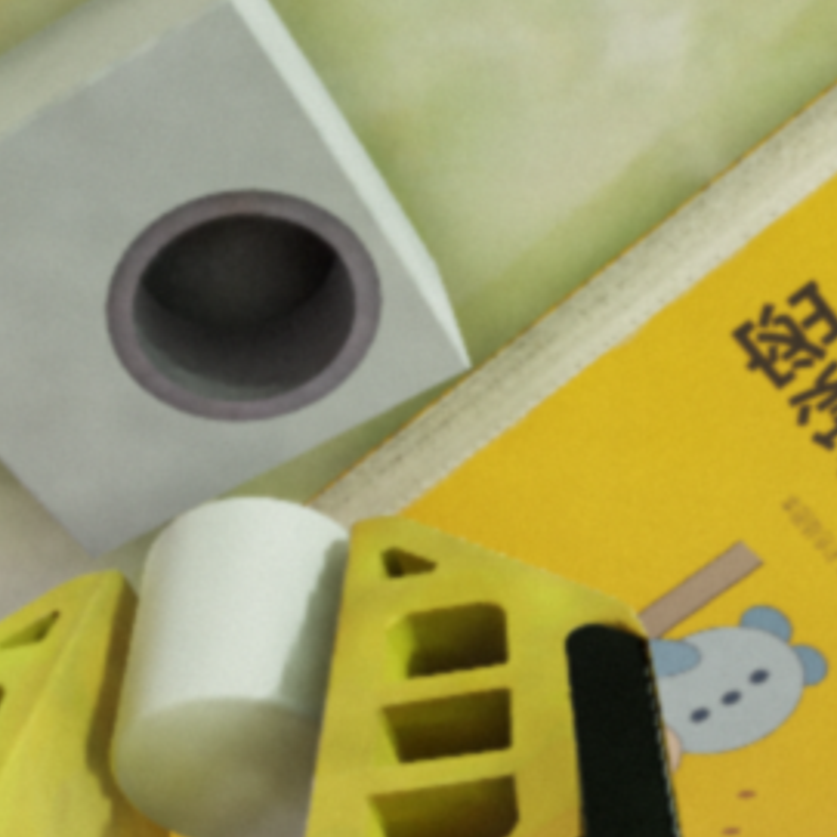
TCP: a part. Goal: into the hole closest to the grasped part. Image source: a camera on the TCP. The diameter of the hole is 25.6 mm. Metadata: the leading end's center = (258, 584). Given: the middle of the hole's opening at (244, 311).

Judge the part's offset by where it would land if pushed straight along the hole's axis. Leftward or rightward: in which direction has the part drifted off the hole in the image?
Leftward

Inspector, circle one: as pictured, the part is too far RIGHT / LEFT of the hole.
Left

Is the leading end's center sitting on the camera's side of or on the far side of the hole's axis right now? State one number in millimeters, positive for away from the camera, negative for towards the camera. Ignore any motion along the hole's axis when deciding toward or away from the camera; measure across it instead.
15

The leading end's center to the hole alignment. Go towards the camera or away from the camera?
Towards

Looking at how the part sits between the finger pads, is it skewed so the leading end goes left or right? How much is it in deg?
0°

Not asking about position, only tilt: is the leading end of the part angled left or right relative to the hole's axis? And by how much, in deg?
9° right

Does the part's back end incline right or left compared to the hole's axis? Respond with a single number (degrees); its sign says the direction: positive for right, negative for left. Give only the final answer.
-9

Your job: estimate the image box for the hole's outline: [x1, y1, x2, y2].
[133, 214, 356, 401]

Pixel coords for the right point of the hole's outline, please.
(355, 298)

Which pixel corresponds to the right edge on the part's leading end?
(373, 582)

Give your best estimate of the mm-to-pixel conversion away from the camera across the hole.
7.3

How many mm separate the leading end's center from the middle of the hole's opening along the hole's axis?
30 mm

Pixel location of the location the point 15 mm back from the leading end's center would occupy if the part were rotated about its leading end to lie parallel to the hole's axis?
(270, 690)

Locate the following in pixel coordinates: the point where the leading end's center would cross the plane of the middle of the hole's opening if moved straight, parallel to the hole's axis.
(239, 414)
